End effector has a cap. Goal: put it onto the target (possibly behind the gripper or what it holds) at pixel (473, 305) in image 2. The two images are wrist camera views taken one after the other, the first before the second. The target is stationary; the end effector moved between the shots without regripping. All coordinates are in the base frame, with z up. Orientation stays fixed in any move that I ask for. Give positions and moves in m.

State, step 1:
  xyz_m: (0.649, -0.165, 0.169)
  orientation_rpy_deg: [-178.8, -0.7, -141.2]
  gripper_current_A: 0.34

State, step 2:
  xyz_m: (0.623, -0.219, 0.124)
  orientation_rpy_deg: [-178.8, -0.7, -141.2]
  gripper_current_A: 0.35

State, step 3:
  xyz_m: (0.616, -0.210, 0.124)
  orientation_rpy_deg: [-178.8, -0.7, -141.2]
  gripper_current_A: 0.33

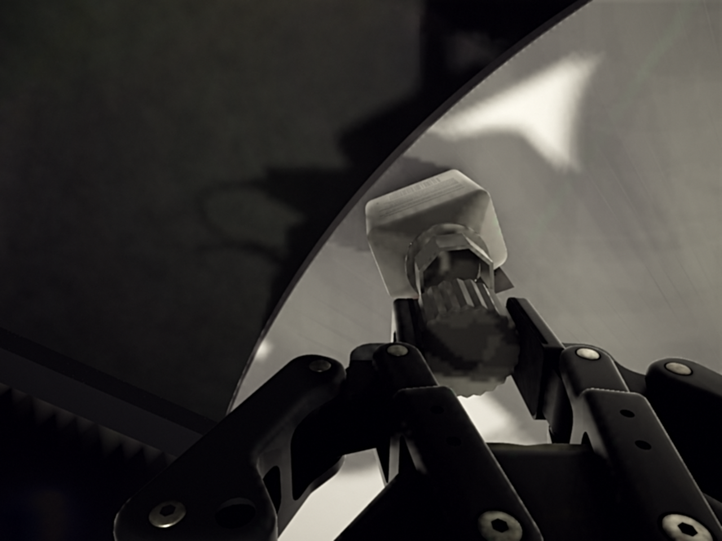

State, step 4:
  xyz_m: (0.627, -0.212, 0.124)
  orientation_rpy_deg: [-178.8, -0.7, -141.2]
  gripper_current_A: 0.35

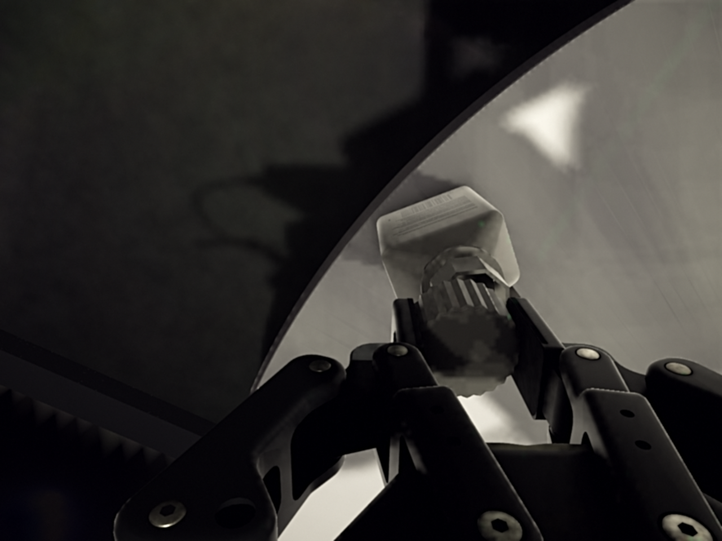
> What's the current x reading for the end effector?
0.627 m
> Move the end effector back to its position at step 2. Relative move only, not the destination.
(-0.004, -0.007, 0.000)
